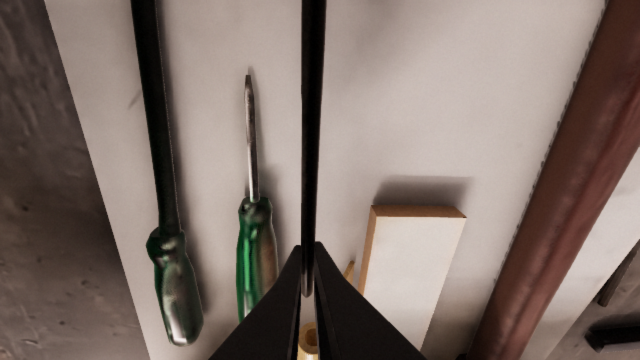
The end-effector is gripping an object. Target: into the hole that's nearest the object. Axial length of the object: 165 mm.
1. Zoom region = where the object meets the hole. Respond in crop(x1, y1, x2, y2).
crop(240, 240, 360, 360)
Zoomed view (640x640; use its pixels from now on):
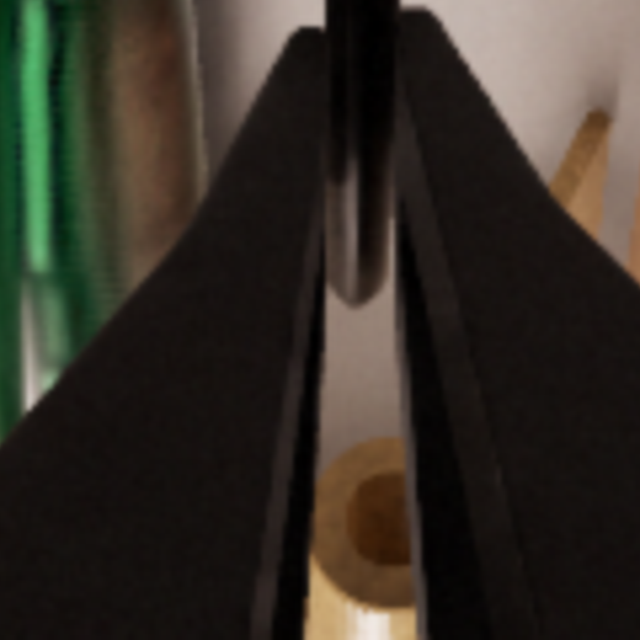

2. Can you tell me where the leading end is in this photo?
(356, 302)

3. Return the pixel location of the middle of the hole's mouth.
(393, 517)

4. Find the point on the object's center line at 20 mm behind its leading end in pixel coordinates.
(359, 164)

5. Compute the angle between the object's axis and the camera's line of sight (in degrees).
35

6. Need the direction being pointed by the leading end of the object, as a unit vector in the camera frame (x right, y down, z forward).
[-0.04, 0.87, 0.48]

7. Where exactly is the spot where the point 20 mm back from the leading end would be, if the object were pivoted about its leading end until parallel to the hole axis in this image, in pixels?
(359, 145)

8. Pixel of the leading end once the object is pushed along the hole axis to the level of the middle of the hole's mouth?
(353, 452)

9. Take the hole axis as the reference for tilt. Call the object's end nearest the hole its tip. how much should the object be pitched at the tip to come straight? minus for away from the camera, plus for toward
+6°

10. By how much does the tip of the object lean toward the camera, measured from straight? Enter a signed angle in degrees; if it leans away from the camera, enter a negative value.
-6°

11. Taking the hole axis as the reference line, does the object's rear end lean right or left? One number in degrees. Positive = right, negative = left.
0

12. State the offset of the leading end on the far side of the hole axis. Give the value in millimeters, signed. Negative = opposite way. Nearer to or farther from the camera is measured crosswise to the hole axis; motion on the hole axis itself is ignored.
+6.8

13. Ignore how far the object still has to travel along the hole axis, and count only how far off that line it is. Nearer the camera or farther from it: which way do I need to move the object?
Nearer the camera.
